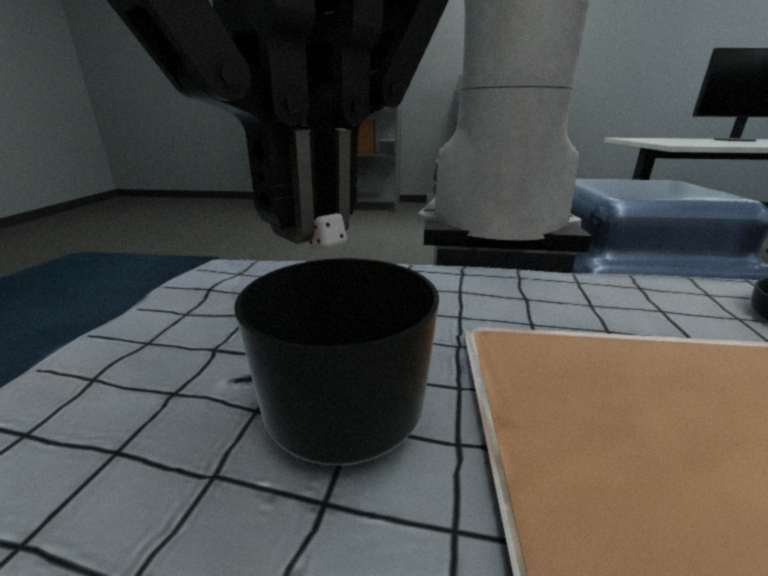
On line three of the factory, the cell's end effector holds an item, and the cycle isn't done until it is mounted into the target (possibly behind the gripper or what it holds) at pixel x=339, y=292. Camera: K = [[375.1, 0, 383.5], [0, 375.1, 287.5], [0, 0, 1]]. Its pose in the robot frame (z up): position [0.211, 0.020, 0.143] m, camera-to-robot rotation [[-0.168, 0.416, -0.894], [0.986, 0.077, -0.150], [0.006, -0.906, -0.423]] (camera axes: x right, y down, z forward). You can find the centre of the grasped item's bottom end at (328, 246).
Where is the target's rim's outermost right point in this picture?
(431, 287)
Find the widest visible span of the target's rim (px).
194
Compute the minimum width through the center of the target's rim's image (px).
85
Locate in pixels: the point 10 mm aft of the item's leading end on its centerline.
(323, 219)
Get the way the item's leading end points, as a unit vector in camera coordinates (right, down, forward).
[0.18, 0.96, 0.24]
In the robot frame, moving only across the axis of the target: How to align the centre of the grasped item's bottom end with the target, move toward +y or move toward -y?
+y
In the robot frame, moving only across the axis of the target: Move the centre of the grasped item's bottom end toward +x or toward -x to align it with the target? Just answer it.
+x
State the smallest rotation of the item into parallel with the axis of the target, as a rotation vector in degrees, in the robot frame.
[-12, 9, 0]
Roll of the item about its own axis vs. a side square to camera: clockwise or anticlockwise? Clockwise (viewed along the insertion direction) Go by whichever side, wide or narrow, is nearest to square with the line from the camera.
anticlockwise
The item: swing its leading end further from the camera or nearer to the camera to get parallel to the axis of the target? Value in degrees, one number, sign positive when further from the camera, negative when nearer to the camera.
12
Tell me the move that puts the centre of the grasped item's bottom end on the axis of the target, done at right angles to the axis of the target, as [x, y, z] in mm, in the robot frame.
[2.1, 3.8, 0.0]
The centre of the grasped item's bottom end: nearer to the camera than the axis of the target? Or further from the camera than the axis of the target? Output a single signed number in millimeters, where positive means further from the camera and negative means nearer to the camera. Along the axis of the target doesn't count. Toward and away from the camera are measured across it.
3.2
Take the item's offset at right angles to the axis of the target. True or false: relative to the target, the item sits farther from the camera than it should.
True
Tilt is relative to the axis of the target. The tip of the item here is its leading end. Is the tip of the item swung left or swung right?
It's swung right.
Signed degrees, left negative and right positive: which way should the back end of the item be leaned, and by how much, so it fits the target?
+9°
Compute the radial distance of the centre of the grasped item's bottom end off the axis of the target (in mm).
4.4
